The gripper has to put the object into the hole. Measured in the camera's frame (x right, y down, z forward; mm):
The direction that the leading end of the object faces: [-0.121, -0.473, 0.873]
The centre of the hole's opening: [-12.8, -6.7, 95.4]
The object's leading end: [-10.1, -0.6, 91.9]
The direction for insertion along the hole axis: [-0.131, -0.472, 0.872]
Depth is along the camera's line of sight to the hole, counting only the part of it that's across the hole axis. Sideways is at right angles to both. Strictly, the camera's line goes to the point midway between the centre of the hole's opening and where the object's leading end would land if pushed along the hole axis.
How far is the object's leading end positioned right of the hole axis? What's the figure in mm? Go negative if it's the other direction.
+1.9

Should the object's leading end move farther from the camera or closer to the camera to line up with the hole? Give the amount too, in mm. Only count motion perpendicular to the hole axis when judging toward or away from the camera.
3.8 mm closer

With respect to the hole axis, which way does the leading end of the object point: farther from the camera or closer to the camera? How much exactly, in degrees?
0°

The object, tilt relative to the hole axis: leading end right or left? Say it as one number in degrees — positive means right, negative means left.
+1
